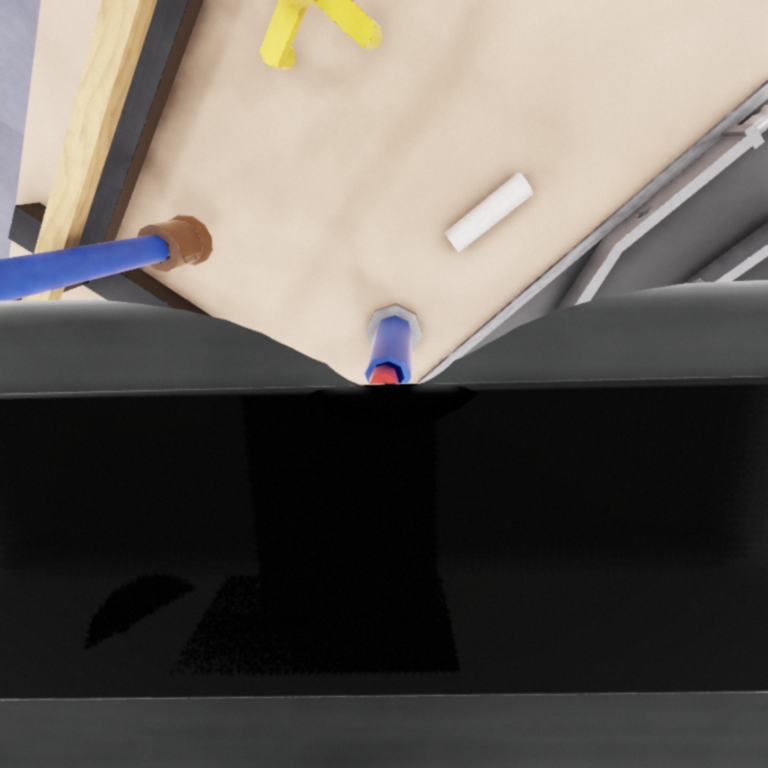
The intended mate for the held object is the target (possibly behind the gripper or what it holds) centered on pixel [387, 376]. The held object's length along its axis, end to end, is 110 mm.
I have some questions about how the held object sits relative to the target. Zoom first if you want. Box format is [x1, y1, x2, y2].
[340, 340, 440, 440]
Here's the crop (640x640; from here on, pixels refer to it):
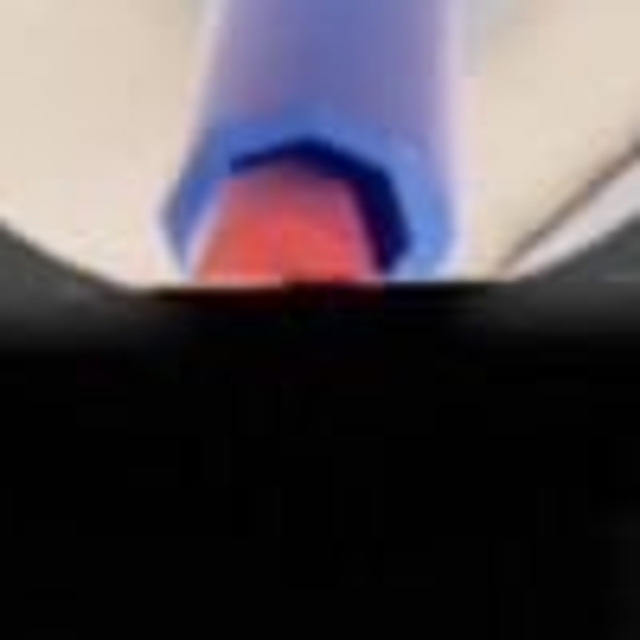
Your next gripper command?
Tilt the held object's tail end 3° left and 13° away from the camera, pivoting on its leading end. Move the held object 2.5 mm right. Then push it straight in.
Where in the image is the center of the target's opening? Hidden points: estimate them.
[306, 231]
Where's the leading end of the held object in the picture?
[280, 243]
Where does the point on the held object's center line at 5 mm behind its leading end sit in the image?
[280, 257]
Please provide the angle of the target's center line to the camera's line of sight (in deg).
29°
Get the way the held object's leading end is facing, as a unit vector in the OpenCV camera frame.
[0.00, -0.30, 0.95]
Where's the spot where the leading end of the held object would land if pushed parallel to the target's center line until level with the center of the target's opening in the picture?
[282, 231]
